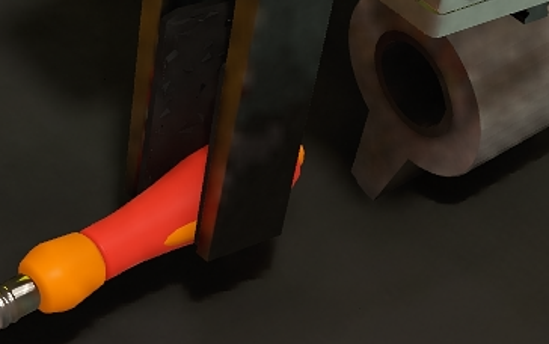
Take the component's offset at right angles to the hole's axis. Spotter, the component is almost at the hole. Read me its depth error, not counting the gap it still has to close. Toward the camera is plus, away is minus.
-4.2 mm
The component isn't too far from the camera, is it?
Yes, it is.
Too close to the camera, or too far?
Too far.
